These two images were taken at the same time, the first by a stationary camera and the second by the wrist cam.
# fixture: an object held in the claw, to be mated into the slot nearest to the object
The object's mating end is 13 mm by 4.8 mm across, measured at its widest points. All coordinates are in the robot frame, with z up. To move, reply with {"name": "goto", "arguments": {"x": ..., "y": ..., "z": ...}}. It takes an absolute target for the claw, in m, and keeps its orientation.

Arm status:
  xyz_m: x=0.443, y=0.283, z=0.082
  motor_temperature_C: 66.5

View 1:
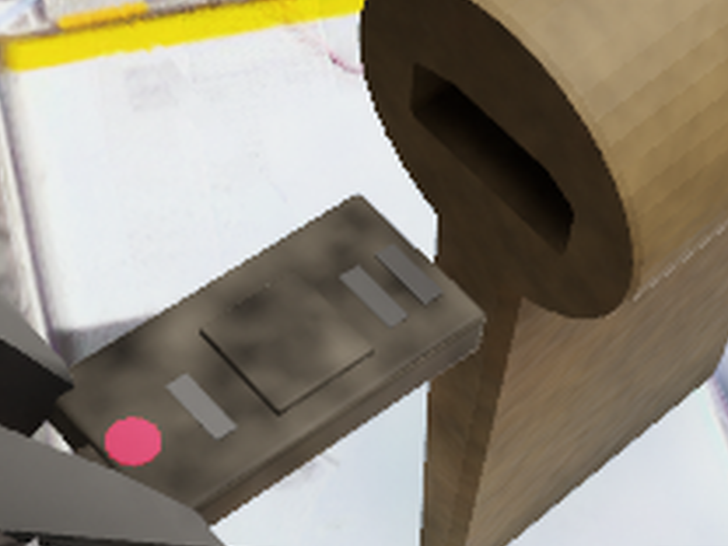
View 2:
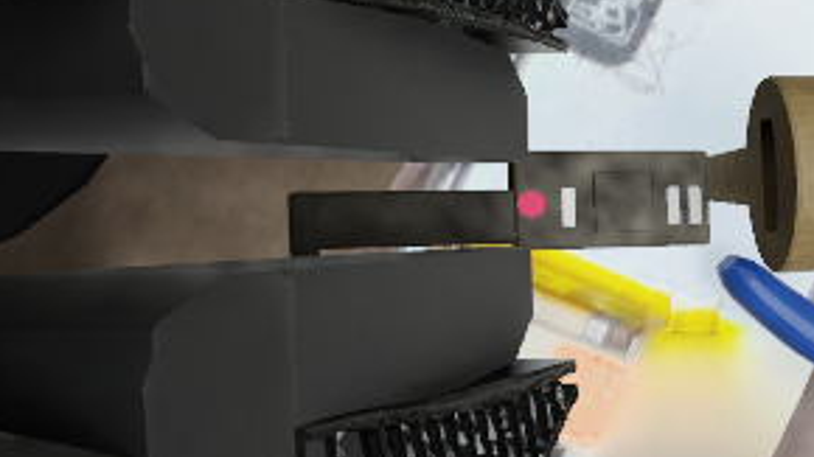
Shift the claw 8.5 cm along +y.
{"name": "goto", "arguments": {"x": 0.443, "y": 0.368, "z": 0.082}}
